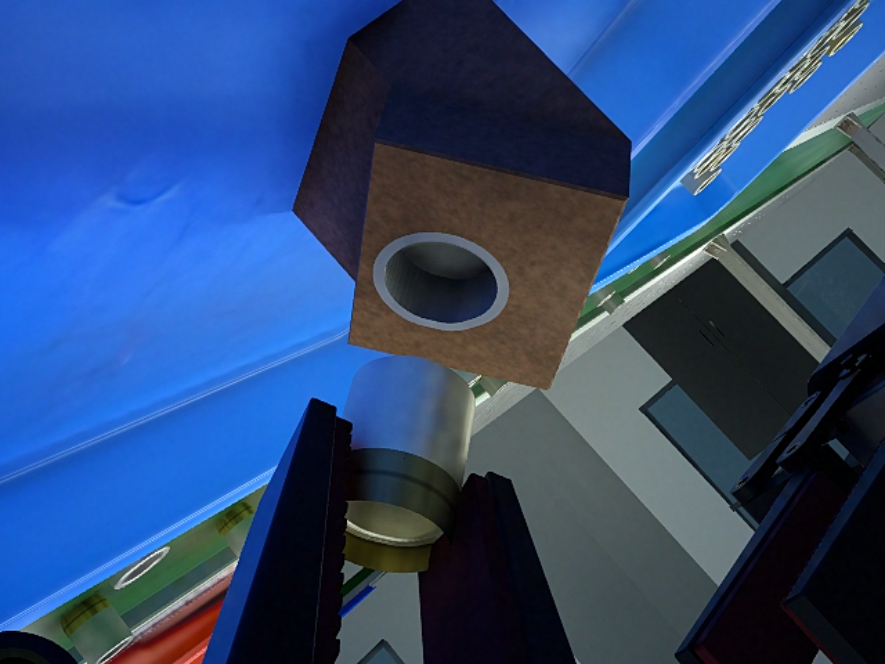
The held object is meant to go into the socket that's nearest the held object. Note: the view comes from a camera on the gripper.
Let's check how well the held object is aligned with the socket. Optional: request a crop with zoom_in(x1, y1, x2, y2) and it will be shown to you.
zoom_in(220, 204, 680, 664)
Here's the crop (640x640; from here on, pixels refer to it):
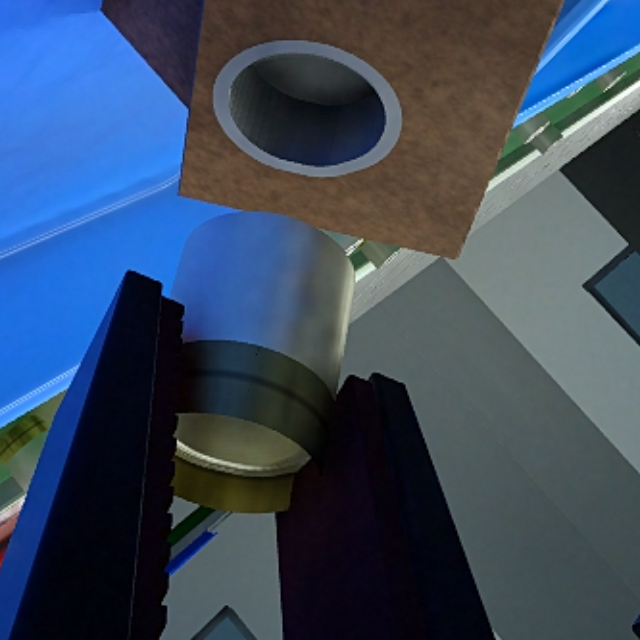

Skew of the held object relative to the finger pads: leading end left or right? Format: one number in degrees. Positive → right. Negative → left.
-1

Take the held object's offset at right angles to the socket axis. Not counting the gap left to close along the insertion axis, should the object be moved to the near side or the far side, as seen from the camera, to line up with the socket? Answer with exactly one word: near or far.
far

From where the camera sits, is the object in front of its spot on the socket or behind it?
in front

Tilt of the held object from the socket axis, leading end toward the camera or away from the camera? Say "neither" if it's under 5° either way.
neither
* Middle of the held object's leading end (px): (269, 266)
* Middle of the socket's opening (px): (306, 112)
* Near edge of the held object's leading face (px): (281, 212)
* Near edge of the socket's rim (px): (319, 55)
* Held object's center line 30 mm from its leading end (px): (224, 465)
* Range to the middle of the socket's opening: 19.6 cm
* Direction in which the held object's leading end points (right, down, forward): [0.16, -0.74, 0.65]
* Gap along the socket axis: 32.1 mm
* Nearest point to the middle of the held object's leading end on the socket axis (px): (267, 279)
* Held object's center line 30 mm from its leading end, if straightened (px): (222, 465)
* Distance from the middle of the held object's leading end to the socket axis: 3.0 mm
